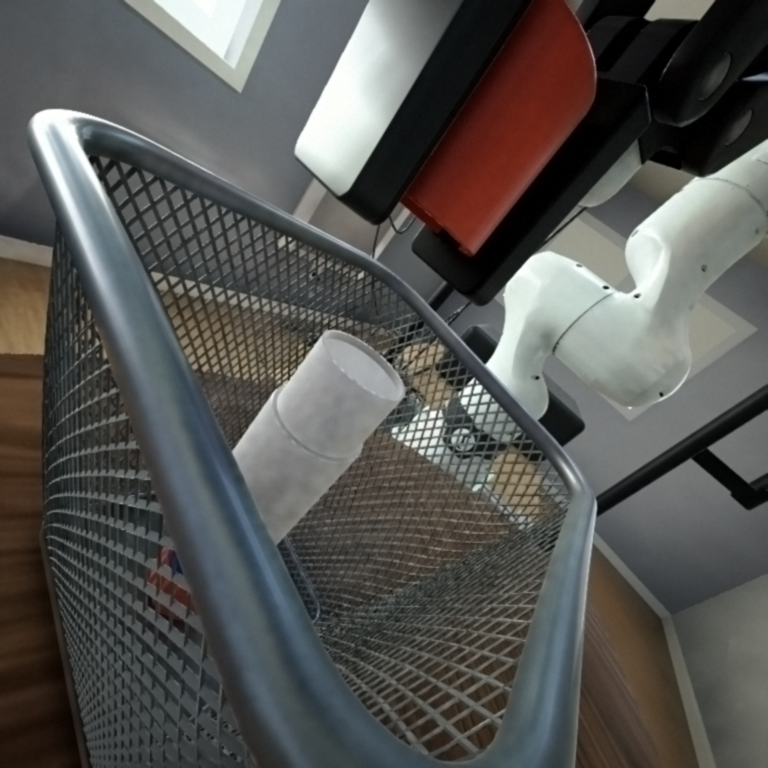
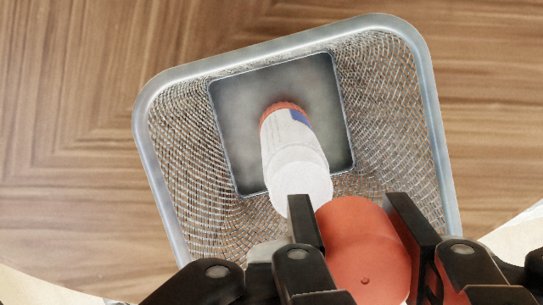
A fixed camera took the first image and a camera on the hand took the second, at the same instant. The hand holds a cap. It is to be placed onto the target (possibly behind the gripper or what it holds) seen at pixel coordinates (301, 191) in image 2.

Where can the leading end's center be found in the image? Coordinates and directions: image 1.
(412, 208)
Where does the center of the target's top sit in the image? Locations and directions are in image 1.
(365, 363)
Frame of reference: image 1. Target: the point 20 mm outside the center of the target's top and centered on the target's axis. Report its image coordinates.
(423, 292)
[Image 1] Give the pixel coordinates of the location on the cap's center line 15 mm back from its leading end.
(472, 122)
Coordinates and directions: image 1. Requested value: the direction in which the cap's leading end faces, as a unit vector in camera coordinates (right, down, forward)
[-0.60, 0.72, 0.35]
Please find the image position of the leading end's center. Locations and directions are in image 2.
(348, 235)
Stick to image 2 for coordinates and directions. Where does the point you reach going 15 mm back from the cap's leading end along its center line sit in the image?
(357, 260)
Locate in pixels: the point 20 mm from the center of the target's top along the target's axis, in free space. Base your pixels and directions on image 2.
(306, 213)
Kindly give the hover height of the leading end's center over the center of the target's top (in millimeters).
30
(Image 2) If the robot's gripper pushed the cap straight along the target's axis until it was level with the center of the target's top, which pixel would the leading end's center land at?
(333, 199)
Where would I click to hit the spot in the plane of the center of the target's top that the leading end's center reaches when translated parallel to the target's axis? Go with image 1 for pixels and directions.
(319, 339)
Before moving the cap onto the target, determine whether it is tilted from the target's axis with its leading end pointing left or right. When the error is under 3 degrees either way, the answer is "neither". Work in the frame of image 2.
neither
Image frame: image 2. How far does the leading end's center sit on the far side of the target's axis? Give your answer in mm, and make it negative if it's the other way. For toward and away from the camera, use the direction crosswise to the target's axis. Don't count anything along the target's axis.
7
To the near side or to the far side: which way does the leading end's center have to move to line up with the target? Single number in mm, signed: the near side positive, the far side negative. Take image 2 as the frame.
7
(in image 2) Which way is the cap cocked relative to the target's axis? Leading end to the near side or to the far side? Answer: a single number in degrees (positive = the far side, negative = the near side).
-1
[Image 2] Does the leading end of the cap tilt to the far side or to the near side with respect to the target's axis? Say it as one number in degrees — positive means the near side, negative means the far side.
1
